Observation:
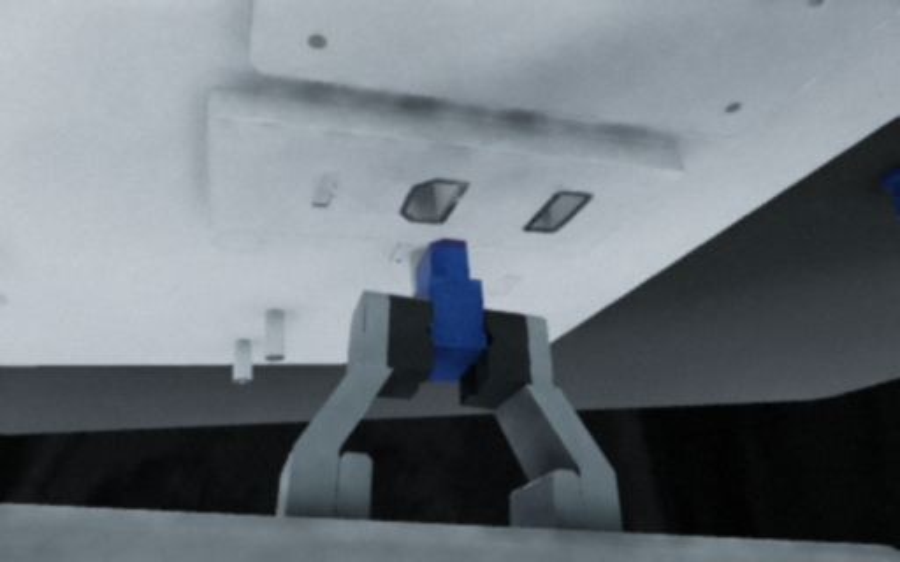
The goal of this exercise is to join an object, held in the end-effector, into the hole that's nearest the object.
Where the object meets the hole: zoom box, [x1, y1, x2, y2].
[270, 110, 650, 490]
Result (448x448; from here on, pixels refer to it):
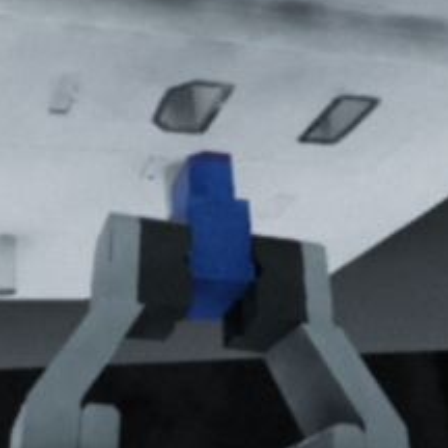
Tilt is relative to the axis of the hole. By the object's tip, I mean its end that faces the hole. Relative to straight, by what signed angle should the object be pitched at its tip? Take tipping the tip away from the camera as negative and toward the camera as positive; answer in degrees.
+5.7°
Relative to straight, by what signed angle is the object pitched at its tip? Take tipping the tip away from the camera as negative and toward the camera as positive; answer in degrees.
-5.7°
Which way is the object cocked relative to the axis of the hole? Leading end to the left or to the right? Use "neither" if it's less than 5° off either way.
neither
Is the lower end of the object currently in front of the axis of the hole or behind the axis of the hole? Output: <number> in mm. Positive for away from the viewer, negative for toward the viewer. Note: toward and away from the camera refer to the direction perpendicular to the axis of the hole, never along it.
-7.2
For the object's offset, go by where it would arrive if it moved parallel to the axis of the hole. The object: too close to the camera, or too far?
Too close
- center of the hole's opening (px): (189, 108)
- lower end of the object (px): (197, 173)
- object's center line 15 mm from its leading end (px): (203, 240)
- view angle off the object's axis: 60.1°
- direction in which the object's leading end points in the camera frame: [-0.08, -0.88, 0.46]
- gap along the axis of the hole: 19.1 mm
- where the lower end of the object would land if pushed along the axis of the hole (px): (189, 91)
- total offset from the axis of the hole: 7.2 mm
